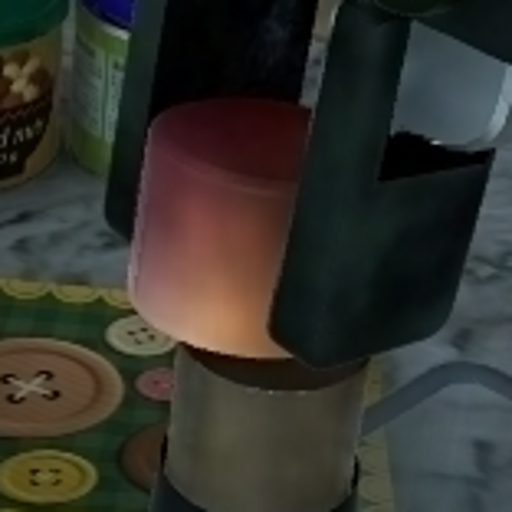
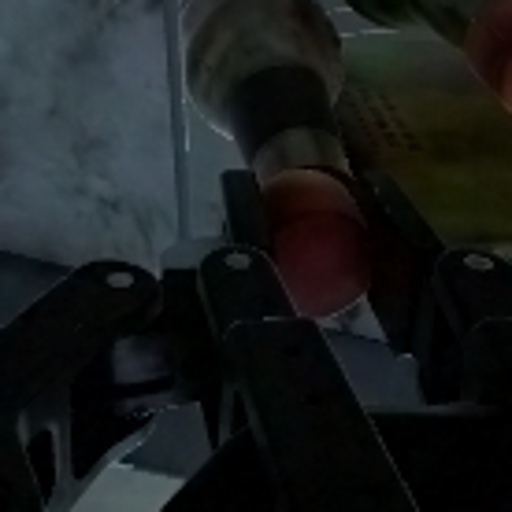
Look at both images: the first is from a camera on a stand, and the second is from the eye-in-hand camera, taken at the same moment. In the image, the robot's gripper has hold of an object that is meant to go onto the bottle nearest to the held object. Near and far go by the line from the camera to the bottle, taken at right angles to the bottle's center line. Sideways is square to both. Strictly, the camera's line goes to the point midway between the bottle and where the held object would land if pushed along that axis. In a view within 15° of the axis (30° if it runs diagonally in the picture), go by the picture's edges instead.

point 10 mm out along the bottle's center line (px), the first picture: (287, 254)
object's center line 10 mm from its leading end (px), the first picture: (257, 217)

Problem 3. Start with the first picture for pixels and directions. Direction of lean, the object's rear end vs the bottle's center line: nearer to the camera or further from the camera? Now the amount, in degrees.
further, 5°
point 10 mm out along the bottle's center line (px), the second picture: (322, 232)
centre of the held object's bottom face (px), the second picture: (297, 221)
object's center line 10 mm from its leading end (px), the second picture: (304, 244)

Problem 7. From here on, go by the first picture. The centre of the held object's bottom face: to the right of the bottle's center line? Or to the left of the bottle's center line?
left

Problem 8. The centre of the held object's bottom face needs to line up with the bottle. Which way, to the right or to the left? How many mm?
right, 4.0 mm
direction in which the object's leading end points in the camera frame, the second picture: [0.01, -0.41, 0.91]
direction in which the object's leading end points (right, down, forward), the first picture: [-0.18, 0.91, 0.38]
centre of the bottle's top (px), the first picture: (276, 333)
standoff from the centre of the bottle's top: 2.8 mm
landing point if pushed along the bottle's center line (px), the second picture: (295, 214)
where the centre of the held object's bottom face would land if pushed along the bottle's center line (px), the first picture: (241, 322)
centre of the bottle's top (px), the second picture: (312, 207)
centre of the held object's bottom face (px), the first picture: (243, 301)

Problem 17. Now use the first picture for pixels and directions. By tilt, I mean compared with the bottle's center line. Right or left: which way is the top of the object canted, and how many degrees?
Right, 2 degrees

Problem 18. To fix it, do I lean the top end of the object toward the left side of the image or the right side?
Left side

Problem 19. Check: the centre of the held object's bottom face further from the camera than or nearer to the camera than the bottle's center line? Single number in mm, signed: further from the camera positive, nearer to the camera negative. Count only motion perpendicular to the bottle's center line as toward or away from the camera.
+1.2

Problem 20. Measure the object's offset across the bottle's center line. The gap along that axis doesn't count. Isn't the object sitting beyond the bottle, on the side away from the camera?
Yes
